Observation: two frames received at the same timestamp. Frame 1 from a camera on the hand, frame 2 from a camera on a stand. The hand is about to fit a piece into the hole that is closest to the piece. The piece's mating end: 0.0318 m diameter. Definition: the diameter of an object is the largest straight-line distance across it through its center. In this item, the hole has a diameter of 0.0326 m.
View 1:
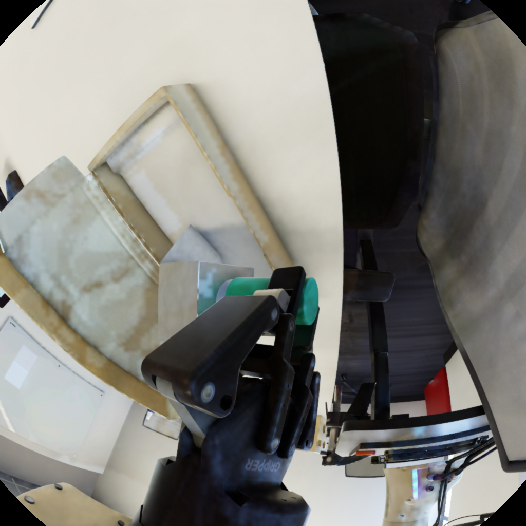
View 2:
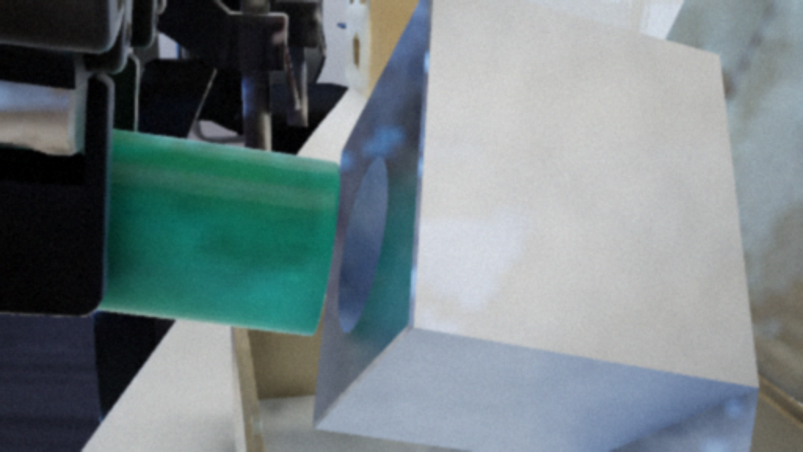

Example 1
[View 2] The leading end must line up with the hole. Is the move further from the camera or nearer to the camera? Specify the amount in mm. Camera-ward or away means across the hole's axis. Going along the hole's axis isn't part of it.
Further, 1.0 mm
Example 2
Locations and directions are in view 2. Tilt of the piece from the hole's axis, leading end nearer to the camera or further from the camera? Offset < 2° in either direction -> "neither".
Nearer
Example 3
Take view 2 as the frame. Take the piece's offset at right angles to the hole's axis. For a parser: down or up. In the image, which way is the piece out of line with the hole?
down
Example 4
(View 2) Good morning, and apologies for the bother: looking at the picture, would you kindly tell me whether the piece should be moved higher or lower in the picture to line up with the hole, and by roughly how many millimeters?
Higher, by 2.0 mm
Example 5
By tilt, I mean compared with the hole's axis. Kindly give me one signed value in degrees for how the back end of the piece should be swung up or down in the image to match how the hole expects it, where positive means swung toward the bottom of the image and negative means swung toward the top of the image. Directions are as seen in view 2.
-3°
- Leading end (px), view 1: [237, 297]
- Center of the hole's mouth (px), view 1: [231, 300]
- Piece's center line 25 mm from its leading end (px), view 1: [265, 299]
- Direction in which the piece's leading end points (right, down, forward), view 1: [-0.86, 0.03, 0.50]
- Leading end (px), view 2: [325, 248]
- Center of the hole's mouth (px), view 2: [361, 244]
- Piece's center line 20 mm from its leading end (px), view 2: [215, 233]
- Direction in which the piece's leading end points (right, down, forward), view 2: [0.98, 0.14, 0.16]
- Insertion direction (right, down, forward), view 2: [0.95, 0.19, 0.25]
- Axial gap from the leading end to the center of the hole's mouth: 6.5 mm
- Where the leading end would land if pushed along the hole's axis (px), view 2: [360, 255]
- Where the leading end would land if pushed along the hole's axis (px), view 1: [231, 297]
